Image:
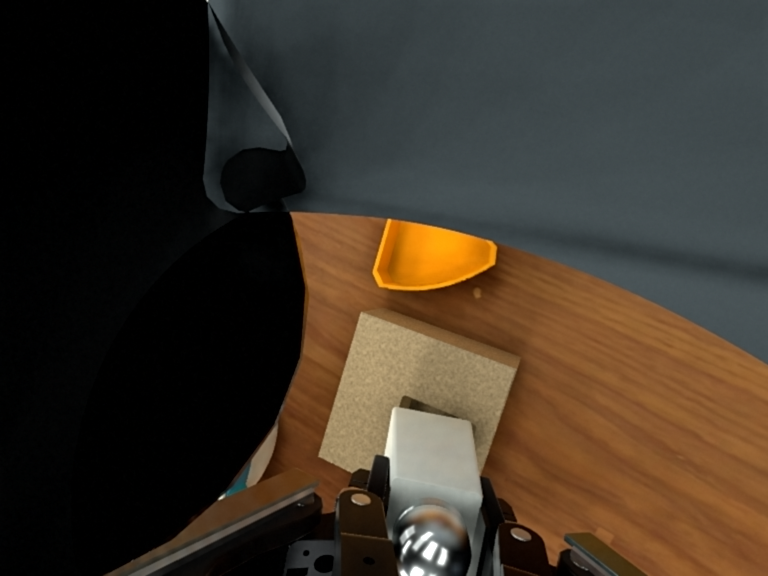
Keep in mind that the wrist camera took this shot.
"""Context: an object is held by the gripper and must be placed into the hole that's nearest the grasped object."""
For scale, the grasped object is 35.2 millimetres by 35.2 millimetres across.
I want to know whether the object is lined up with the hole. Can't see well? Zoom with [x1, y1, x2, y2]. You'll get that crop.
[270, 276, 570, 576]
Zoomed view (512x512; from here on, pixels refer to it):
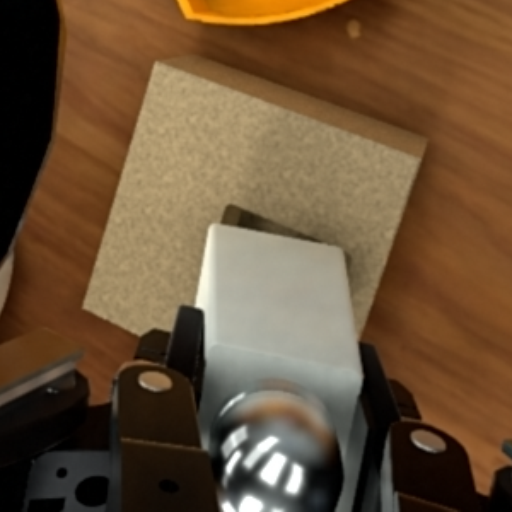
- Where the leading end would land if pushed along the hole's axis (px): [276, 282]

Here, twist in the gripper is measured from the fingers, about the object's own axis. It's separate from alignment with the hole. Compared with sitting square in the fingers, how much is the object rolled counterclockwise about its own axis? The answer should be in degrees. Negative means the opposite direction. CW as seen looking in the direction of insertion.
1
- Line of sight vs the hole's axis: 24°

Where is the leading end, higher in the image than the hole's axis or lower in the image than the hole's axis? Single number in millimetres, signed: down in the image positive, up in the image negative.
-2.1

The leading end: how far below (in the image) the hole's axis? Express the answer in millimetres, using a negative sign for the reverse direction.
-2.1

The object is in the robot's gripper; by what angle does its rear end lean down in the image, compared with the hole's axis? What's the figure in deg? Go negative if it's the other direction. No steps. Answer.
2

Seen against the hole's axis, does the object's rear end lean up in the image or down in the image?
Down

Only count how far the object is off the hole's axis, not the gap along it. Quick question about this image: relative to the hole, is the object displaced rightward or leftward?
It's displaced rightward.

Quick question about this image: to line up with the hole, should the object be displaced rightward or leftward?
It should be displaced leftward.

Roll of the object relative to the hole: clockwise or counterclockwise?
Counterclockwise

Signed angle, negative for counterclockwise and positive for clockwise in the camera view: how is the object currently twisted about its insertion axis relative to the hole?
-7°
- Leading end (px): [264, 298]

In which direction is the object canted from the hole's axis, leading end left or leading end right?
Left
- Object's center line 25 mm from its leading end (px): [267, 342]
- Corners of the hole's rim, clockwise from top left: [226, 201], [354, 254], [311, 380], [189, 321]
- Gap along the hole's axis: 12.4 mm
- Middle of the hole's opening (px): [268, 289]
